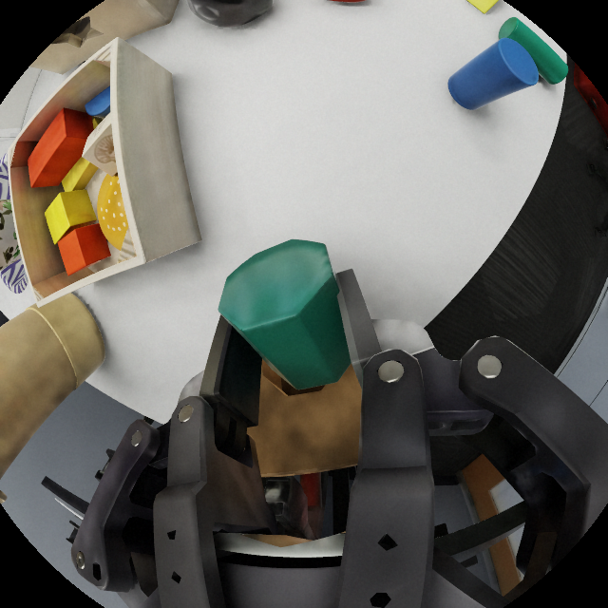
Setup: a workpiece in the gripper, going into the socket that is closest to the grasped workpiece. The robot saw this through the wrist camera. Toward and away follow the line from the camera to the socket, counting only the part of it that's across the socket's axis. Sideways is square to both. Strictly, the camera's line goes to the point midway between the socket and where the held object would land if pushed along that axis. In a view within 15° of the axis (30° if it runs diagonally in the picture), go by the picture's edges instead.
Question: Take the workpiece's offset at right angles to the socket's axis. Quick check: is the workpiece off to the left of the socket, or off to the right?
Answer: It's off to the right.

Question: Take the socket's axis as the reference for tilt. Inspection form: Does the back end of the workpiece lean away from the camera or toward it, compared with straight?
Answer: The back end leans 7.3° away from the camera.

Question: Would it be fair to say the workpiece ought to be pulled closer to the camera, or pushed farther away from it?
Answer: pushed

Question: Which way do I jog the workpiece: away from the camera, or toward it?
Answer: away

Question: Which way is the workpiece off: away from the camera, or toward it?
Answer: toward
